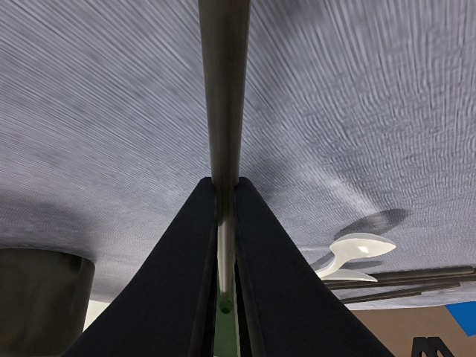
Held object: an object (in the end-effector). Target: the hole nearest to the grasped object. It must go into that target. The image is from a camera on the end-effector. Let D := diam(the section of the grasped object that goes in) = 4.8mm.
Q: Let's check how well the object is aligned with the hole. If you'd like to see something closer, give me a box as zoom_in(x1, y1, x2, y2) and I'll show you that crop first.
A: zoom_in(160, 240, 260, 340)
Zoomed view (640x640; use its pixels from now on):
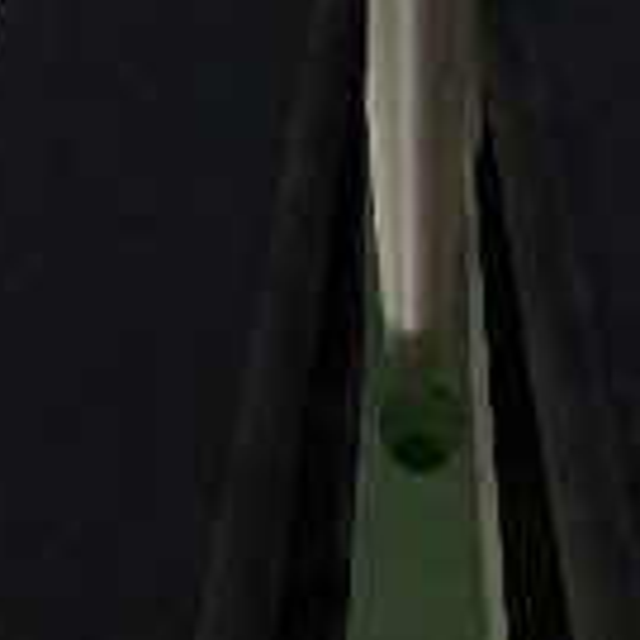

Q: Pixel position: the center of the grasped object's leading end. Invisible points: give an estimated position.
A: (418, 353)

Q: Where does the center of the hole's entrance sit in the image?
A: (421, 425)

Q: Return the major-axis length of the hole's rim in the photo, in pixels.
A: 93

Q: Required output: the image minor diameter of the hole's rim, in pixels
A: 84

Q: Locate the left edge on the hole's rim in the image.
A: (379, 424)

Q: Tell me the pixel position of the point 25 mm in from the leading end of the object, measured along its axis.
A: (417, 244)

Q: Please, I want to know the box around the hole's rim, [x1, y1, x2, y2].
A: [379, 379, 463, 471]

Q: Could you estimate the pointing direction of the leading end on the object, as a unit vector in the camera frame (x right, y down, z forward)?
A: [-0.03, 0.59, 0.81]

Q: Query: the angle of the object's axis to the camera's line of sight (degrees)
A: 14

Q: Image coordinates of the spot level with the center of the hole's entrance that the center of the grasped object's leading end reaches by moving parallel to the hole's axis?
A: (417, 359)

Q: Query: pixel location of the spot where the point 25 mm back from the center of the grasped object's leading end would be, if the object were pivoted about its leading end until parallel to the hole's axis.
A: (423, 290)

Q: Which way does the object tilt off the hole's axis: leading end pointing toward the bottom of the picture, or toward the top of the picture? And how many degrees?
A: 6 degrees down

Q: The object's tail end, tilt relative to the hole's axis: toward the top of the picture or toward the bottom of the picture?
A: up

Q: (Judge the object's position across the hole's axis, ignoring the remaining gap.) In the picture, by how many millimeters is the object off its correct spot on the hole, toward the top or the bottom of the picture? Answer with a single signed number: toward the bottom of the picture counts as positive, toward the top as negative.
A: -4 mm

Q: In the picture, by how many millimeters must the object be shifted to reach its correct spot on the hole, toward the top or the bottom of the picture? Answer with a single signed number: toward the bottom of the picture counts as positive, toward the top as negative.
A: +4 mm

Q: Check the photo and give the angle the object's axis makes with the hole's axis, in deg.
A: 6
